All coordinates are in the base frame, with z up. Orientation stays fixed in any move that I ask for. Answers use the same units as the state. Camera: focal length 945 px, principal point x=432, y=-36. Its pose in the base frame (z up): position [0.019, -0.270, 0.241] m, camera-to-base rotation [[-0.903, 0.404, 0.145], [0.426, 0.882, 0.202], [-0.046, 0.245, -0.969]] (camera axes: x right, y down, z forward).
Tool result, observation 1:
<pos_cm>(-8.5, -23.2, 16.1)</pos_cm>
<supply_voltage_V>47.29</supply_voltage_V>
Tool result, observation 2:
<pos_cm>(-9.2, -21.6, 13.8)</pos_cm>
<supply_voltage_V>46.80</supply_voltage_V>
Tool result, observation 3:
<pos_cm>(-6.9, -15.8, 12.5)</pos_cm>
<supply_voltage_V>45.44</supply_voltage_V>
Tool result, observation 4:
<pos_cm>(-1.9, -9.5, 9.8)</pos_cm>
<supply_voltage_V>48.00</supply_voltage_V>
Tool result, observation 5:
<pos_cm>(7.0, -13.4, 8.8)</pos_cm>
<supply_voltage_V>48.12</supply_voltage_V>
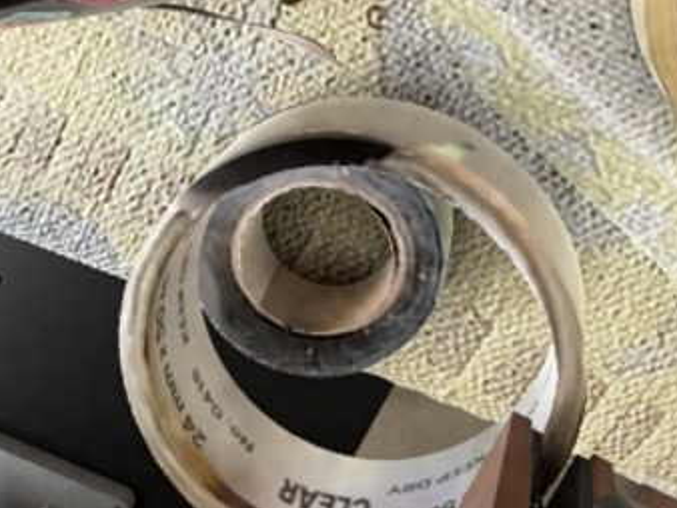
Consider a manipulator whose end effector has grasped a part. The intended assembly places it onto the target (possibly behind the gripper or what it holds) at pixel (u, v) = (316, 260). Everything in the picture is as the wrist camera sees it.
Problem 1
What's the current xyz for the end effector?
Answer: (7.0, -13.4, 8.8)

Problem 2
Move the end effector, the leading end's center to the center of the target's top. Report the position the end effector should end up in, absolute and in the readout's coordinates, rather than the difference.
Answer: (9.2, -13.2, 5.7)

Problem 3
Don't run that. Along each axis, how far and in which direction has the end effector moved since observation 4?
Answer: (8.9, -3.9, -1.0)
